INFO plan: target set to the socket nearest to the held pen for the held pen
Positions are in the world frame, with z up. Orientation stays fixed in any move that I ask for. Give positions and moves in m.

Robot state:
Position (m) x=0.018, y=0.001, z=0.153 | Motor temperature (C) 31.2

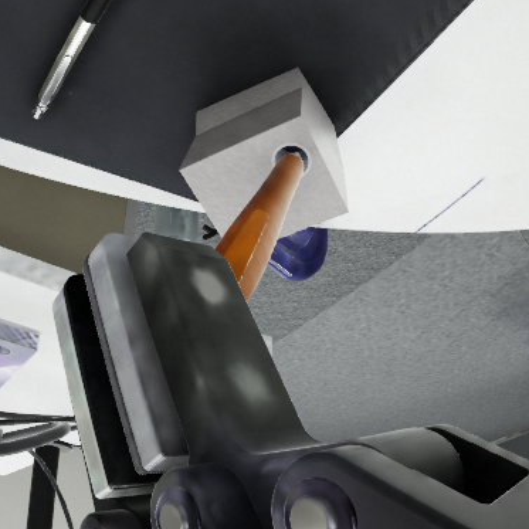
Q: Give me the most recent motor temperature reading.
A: 31.2 C
